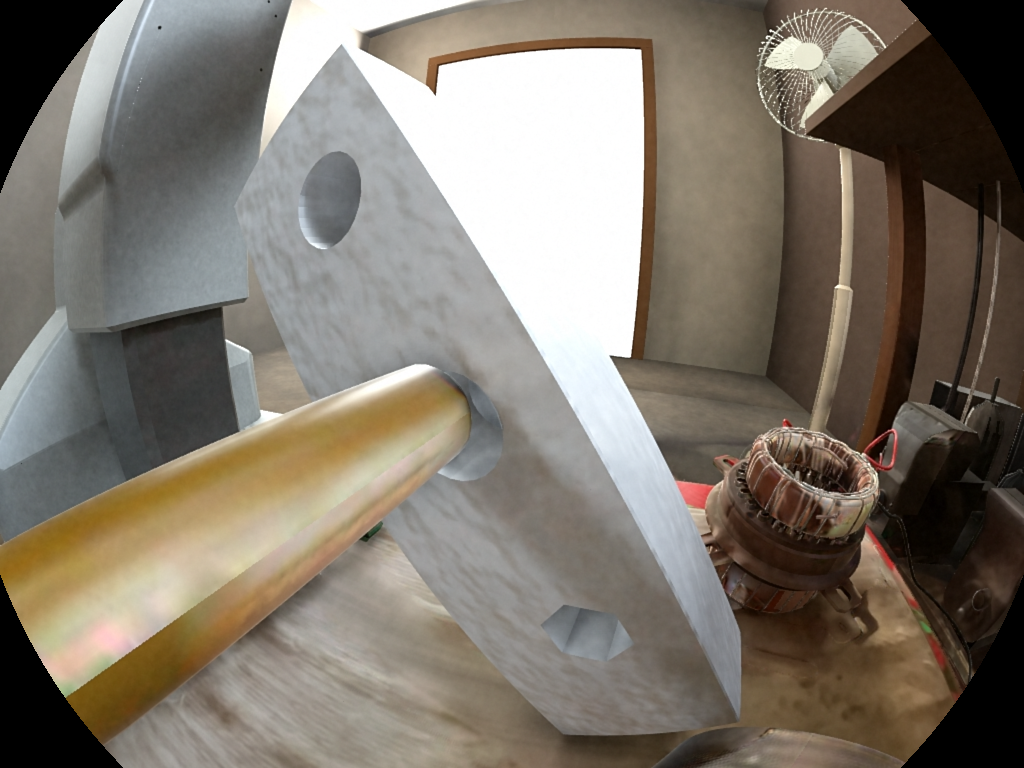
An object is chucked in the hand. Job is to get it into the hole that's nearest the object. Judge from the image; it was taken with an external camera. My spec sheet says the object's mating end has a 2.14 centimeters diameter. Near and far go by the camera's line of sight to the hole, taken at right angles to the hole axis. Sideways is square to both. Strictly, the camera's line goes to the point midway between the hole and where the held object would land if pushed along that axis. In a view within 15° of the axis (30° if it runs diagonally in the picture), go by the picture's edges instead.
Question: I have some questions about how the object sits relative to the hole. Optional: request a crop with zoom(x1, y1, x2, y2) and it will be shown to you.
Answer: zoom(10, 170, 560, 720)
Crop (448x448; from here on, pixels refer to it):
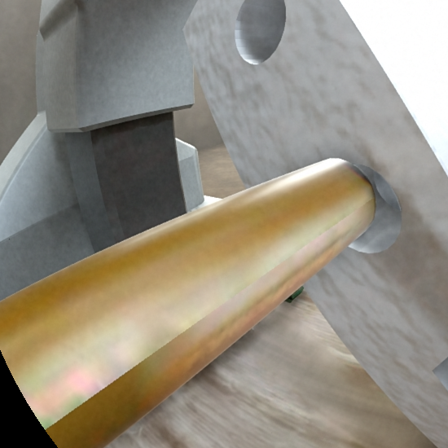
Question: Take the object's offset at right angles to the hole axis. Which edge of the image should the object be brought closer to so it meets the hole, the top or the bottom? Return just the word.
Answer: bottom
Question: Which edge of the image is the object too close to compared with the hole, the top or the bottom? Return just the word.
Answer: top
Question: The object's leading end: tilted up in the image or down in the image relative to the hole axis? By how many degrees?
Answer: 0°
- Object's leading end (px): [346, 194]
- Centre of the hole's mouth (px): [357, 210]
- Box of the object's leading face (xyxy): [318, 158, 379, 228]
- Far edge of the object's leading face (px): [325, 208]
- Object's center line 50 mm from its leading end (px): [171, 296]
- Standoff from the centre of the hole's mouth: 2.3 mm
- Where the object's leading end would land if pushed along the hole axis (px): [351, 191]
